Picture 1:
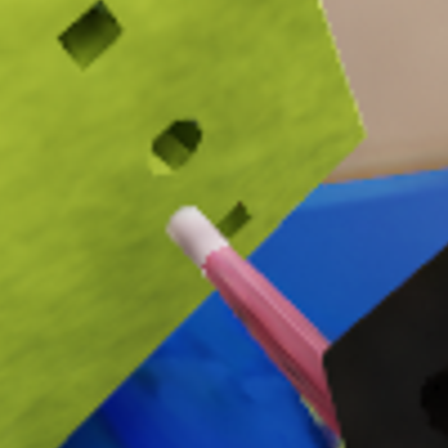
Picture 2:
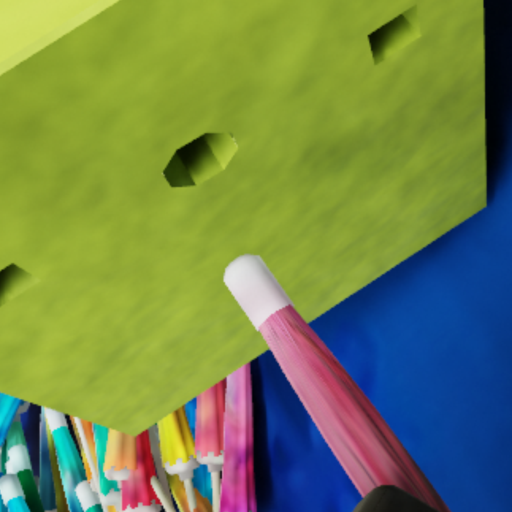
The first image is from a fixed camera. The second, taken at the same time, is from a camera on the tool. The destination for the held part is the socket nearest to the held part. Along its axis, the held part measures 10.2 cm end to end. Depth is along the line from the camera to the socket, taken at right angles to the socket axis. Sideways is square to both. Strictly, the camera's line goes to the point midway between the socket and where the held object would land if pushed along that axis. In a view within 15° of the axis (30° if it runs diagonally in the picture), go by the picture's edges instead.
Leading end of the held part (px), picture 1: (178,216)
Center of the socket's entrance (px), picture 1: (175,147)
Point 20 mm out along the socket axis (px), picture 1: (272,232)
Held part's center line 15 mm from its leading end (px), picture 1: (249,295)
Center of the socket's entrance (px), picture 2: (201,160)
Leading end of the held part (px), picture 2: (237,262)
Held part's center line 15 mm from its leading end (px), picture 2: (309,366)
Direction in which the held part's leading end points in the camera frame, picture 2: [-0.57, -0.75, 0.35]
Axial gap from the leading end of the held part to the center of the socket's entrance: 10.2 mm
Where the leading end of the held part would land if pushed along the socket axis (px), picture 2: (198,197)
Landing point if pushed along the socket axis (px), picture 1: (129,172)

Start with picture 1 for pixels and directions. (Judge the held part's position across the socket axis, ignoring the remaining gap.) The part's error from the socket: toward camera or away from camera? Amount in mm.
Toward camera, 3.6 mm.

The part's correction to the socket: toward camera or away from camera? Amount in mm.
Away from camera, 3.6 mm.

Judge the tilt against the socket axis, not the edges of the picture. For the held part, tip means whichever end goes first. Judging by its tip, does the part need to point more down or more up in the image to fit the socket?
down

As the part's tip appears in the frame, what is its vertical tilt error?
Tip tilted up

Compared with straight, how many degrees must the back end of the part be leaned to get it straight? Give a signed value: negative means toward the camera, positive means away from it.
-2.7°

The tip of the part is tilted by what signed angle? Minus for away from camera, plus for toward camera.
+2.7°
